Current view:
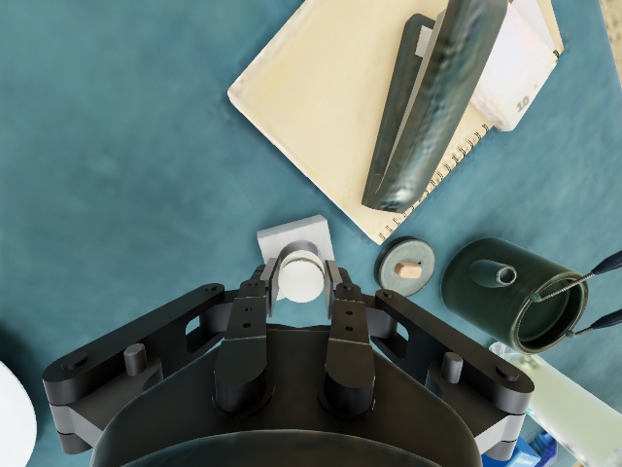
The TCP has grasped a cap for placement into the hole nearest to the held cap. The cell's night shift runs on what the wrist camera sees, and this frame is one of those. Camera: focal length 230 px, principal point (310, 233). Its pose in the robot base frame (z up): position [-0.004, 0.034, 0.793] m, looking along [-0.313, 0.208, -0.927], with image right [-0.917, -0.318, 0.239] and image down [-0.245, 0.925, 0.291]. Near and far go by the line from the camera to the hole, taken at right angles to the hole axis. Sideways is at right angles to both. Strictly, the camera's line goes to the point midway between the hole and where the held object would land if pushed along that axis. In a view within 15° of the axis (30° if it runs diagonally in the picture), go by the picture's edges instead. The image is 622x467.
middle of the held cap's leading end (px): (301, 270)
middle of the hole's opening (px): (300, 261)
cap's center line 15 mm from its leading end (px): (301, 279)
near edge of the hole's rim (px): (291, 242)
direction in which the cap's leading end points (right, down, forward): [-0.02, -0.25, 0.97]
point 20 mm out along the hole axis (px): (306, 273)
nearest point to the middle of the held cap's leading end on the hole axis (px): (301, 265)
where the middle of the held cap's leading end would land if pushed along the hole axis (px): (300, 266)

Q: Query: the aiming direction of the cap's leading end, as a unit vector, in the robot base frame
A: [-0.22, -0.02, -0.97]

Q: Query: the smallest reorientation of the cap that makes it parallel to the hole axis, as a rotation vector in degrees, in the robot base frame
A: [1, -13, 0]

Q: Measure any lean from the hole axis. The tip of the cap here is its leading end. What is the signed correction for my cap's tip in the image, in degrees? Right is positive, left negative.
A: -10°

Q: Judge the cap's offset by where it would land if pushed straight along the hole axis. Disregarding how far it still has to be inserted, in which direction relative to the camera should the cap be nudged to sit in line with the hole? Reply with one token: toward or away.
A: toward

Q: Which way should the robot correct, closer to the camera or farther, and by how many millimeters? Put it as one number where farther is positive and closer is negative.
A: -4 mm

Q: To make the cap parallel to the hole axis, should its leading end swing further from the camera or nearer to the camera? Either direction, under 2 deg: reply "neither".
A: nearer

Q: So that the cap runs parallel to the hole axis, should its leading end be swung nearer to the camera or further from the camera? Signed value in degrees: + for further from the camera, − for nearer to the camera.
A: -8

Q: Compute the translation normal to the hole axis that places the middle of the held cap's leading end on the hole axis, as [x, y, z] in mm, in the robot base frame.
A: [1.4, -3.7, 0.0]

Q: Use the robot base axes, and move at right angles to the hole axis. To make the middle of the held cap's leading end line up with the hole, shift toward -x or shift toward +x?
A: +x

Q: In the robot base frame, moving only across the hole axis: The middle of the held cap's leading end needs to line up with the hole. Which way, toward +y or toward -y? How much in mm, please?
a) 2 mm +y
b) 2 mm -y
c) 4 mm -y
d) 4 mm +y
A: c
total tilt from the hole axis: 13 deg
